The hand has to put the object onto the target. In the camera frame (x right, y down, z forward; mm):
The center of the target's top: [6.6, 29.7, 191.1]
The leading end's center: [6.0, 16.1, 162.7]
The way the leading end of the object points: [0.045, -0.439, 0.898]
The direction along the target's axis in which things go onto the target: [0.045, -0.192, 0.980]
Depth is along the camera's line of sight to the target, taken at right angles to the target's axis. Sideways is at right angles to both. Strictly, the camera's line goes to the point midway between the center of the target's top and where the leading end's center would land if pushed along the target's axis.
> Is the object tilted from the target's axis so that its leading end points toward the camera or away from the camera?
toward
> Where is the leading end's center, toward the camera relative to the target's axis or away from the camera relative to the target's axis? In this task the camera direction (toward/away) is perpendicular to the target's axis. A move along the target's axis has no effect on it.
toward
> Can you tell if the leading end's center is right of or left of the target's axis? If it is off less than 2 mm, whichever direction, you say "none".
none
